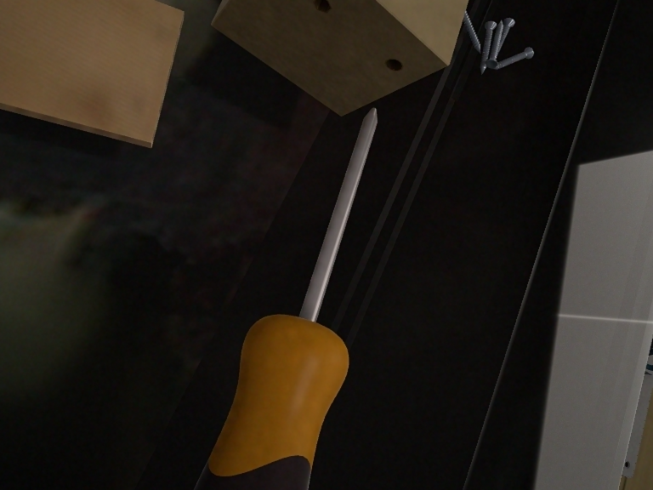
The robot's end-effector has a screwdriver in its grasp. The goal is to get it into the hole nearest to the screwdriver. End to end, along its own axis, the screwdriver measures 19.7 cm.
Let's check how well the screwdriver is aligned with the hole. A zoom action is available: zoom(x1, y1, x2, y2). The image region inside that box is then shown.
zoom(270, 0, 470, 200)
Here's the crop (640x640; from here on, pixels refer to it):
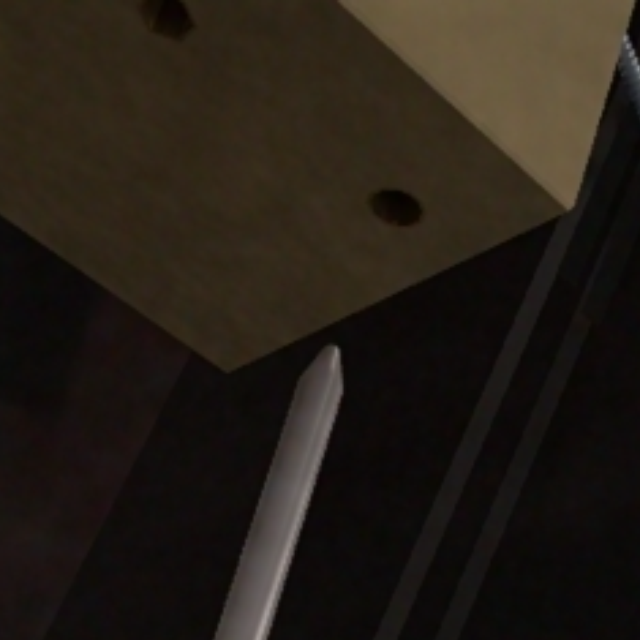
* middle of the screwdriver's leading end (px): (332,350)
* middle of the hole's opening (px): (396,208)
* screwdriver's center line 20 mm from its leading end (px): (289,483)
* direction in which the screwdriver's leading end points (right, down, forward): [0.28, -0.84, 0.46]
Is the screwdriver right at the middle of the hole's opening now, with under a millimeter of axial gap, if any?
no
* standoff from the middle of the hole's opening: 23 mm
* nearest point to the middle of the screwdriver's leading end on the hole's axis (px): (340,373)
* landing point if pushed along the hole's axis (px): (389,181)
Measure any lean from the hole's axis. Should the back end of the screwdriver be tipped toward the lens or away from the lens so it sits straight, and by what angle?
Away from the lens, 13°
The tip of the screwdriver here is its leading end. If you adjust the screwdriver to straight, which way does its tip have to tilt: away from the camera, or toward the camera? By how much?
Toward the camera, 13 degrees
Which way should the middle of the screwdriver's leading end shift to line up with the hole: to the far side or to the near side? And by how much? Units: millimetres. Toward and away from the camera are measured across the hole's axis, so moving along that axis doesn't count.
4 mm to the far side
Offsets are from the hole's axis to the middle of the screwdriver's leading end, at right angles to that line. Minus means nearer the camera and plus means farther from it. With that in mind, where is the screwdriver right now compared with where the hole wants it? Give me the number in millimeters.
-4 mm
